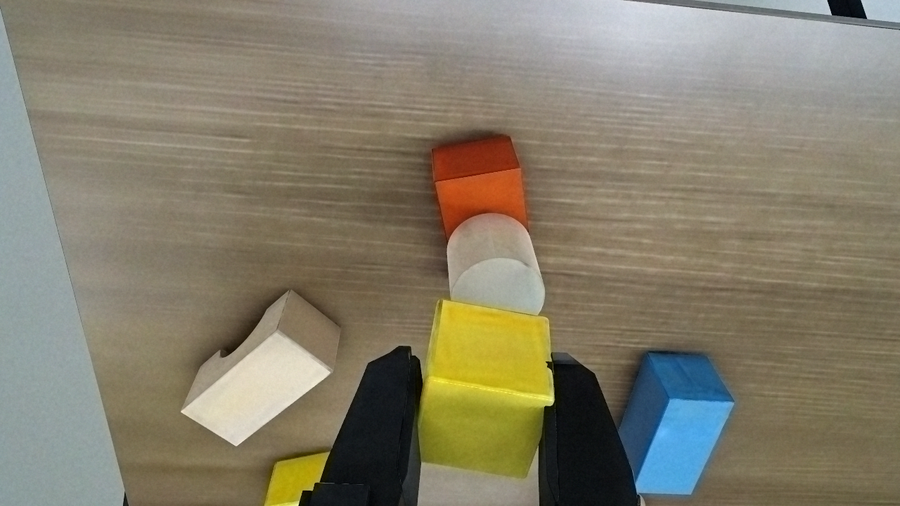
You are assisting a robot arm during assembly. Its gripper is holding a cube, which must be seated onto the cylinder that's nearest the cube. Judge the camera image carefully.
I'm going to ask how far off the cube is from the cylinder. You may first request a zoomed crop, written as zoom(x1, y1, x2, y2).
zoom(360, 170, 680, 490)
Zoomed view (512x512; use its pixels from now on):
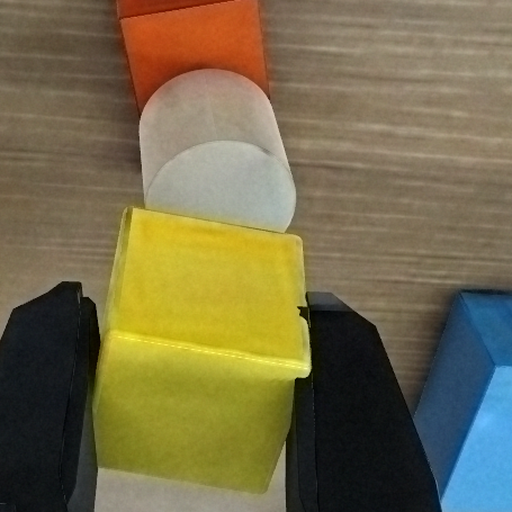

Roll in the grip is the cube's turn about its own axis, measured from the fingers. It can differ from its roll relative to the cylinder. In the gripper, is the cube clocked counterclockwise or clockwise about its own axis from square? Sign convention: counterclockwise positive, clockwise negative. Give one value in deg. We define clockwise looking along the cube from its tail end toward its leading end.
-11

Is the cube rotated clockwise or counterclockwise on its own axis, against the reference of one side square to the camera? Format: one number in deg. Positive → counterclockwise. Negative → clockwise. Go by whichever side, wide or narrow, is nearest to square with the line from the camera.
-9

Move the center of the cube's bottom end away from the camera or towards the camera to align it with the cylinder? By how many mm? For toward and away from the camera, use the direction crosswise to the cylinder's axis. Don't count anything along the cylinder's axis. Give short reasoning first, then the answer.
Leading end at (197, 284), cylinder at (221, 206)
Gap along the axis ≈ 26.7 mm
Pushed straight on, it lands at (185, 195)
Its miss has a component of 16.5 px towards the camera
Scale that way ≈ 4.2 px/mm
Offset = 16.5 / 4.2 = 3.9 mm
Final answer: away, 3.9 mm

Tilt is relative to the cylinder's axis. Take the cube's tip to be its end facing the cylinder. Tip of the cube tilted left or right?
Right

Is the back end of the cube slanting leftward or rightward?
It slants leftward.
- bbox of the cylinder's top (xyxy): [145, 140, 296, 265]
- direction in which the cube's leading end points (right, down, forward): [0.08, -0.54, 0.84]
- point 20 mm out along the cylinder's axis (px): (233, 271)
